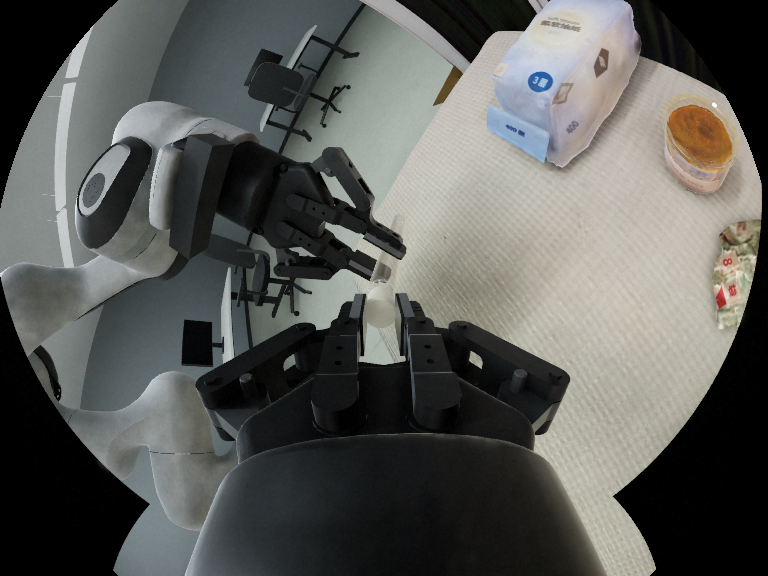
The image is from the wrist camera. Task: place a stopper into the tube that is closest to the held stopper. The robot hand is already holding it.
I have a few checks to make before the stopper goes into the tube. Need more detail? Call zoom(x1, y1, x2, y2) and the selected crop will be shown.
zoom(330, 250, 430, 350)
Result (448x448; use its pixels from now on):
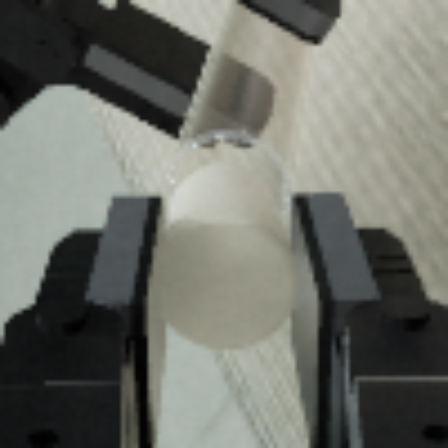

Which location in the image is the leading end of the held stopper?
(223, 211)

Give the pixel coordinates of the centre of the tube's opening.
(229, 190)

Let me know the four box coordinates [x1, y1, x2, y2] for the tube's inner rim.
[173, 140, 284, 237]

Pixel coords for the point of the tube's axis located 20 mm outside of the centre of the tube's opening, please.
(210, 260)

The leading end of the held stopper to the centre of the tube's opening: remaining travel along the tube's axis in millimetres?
3.9 mm

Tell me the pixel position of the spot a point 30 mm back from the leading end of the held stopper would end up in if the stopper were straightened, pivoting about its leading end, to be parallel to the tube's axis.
(193, 327)

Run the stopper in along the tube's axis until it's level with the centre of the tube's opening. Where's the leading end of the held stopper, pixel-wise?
(226, 198)

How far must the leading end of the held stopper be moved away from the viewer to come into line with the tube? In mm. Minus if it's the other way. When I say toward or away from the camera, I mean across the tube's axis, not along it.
-1.6

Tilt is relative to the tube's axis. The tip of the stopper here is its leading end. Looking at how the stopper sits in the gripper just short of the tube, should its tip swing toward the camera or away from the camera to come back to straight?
Its tip should swing 13.4° toward the camera.

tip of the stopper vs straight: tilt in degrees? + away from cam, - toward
+13.4°

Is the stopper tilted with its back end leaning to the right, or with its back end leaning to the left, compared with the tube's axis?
right

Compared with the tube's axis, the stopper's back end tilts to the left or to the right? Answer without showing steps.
right
